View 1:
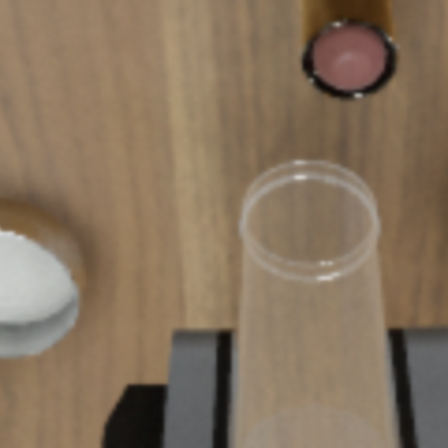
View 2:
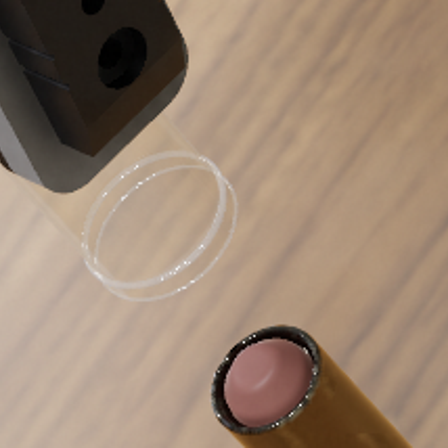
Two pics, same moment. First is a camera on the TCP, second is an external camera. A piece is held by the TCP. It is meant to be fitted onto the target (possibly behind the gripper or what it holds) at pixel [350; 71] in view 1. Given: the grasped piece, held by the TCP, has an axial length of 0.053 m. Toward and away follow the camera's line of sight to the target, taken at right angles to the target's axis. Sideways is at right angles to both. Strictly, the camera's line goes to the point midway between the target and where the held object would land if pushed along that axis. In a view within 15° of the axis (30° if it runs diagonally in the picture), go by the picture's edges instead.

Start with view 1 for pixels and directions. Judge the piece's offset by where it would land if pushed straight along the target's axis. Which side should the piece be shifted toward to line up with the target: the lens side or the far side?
the lens side

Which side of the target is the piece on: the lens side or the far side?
the far side

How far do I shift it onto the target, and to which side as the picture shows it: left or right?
6.8 mm to the right

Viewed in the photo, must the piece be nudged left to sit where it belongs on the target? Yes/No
No

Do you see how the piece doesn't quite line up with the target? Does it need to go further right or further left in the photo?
It needs to go further right.
